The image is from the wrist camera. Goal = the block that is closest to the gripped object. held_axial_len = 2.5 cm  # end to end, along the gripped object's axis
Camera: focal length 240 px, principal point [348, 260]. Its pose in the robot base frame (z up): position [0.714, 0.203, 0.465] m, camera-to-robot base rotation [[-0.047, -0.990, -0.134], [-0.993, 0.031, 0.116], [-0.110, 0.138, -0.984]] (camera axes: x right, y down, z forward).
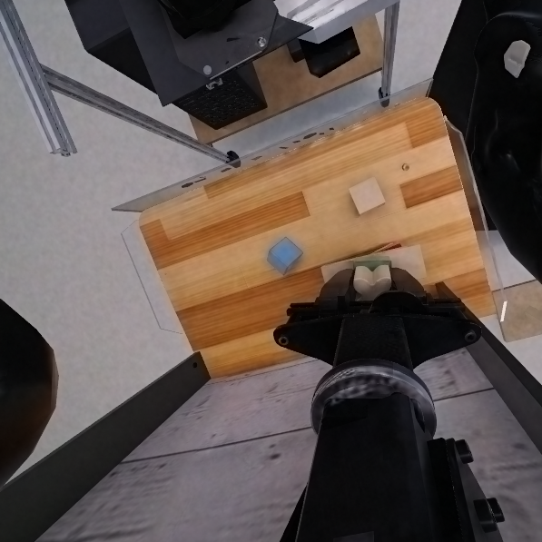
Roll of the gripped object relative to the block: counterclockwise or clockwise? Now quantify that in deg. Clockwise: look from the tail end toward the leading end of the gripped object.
0°
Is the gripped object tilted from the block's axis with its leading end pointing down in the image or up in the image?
up
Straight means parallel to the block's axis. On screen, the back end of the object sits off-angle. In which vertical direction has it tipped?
Down
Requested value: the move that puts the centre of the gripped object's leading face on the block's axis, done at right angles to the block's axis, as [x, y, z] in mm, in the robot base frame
[0.0, -0.3, 0.0]
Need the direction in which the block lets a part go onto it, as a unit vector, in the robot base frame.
[0.00, 0.00, -1.00]
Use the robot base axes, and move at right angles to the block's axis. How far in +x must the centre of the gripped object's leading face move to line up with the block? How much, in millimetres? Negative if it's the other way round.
0
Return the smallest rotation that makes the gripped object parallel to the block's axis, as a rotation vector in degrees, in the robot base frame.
[0, 10, 0]
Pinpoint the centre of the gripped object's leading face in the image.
[372, 280]
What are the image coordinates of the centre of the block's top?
[373, 279]
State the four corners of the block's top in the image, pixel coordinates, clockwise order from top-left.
[353, 261], [391, 260], [392, 298], [354, 298]
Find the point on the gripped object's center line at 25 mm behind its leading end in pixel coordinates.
[372, 295]
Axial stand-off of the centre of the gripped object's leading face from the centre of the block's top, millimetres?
Unclear from nearly end-on: roughly 0 to 9 mm. A look from the side would settle it.
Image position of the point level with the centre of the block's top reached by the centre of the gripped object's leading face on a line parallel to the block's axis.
[372, 279]
